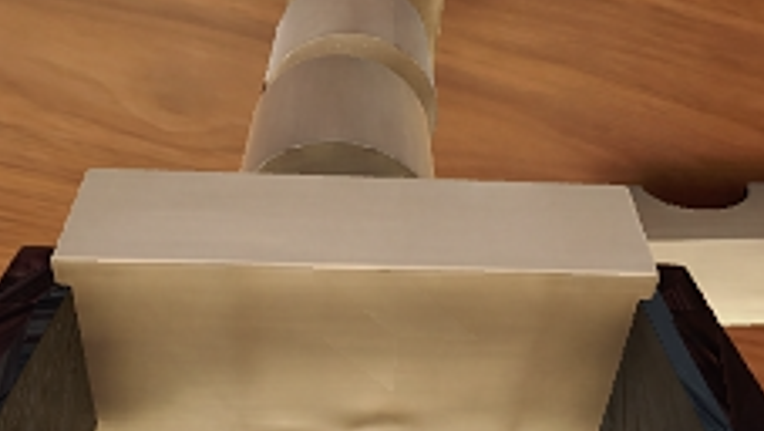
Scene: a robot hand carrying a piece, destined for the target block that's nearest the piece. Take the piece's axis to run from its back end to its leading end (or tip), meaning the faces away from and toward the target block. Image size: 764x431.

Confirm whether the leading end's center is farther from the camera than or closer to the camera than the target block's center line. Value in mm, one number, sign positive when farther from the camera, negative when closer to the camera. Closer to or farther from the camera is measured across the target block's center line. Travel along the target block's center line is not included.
-4
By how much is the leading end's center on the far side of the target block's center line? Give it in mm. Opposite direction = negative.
-4
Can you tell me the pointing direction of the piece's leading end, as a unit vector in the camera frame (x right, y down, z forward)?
[-0.03, -0.60, 0.80]
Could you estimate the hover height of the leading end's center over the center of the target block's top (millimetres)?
13 mm
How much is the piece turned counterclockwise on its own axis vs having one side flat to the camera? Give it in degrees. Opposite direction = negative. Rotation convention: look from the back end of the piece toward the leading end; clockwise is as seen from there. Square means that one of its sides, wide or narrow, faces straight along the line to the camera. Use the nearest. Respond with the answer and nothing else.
-2
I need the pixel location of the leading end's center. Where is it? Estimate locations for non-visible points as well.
(357, 266)
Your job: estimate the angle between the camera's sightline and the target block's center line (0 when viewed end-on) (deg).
34°
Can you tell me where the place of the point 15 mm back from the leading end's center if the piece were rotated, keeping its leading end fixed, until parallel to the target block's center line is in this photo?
(357, 350)
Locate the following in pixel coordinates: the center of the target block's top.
(336, 235)
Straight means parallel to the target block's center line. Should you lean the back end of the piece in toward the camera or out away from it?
toward
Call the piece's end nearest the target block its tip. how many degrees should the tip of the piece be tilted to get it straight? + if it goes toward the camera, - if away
-8°
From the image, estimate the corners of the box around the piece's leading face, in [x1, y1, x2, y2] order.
[86, 164, 628, 351]
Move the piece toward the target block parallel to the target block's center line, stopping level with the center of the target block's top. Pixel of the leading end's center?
(358, 208)
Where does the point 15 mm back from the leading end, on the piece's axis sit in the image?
(357, 365)
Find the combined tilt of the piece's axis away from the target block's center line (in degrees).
8°
